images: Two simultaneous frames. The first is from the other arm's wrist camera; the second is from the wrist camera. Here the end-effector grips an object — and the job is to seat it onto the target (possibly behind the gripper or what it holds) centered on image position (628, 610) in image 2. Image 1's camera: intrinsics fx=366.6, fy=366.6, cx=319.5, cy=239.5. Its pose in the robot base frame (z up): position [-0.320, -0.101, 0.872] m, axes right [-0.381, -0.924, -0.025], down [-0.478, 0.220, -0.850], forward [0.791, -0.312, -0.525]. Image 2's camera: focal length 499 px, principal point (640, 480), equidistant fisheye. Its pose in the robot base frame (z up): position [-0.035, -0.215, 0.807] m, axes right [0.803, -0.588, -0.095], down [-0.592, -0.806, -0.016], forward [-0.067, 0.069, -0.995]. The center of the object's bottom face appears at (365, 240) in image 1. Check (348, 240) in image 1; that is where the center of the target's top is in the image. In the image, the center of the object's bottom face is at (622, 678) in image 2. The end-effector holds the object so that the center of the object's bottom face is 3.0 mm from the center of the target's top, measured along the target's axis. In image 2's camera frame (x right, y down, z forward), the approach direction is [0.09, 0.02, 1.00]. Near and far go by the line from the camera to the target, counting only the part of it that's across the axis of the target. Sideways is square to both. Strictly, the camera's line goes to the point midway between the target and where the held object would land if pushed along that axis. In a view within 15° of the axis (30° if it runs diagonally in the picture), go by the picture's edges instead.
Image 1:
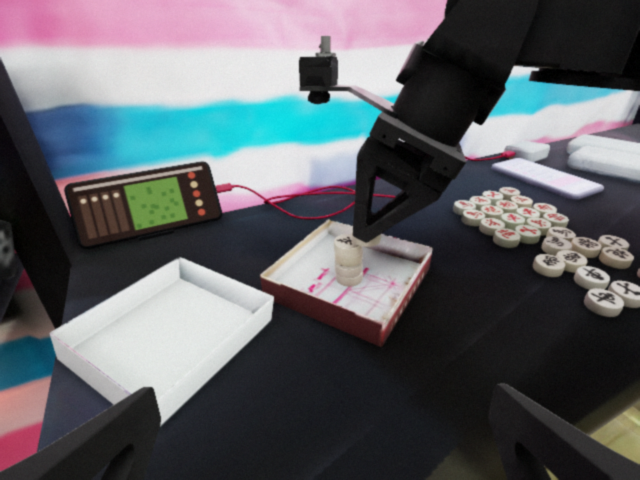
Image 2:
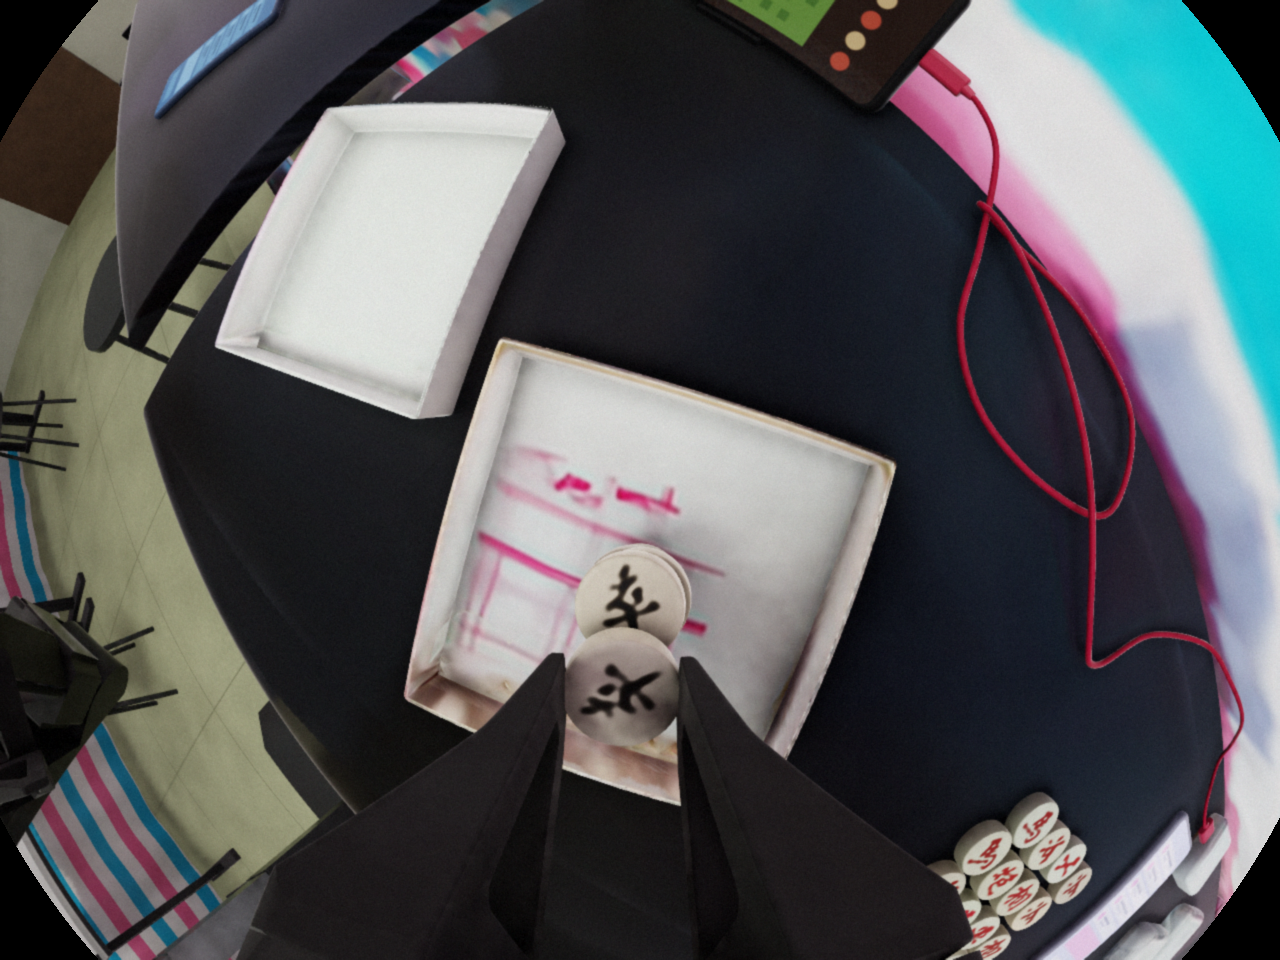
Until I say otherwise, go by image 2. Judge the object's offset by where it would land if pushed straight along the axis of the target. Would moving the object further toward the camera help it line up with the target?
Yes
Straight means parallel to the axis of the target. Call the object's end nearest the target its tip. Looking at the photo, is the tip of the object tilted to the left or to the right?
To the left.
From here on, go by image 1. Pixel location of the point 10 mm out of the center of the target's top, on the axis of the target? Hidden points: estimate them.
(348, 231)
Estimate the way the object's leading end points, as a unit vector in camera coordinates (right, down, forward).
[-0.01, 0.90, 0.43]
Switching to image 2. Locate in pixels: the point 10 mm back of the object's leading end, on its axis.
(621, 695)
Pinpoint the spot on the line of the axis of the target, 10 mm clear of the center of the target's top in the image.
(622, 621)
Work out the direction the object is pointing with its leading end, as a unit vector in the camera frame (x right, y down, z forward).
[-0.01, 0.00, 1.00]
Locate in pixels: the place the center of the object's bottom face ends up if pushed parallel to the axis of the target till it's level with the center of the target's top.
(624, 673)
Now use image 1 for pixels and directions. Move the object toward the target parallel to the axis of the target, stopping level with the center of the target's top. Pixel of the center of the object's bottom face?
(365, 243)
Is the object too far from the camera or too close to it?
Too close to the camera, by 3 mm.
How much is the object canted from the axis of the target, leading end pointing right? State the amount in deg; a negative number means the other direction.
-1
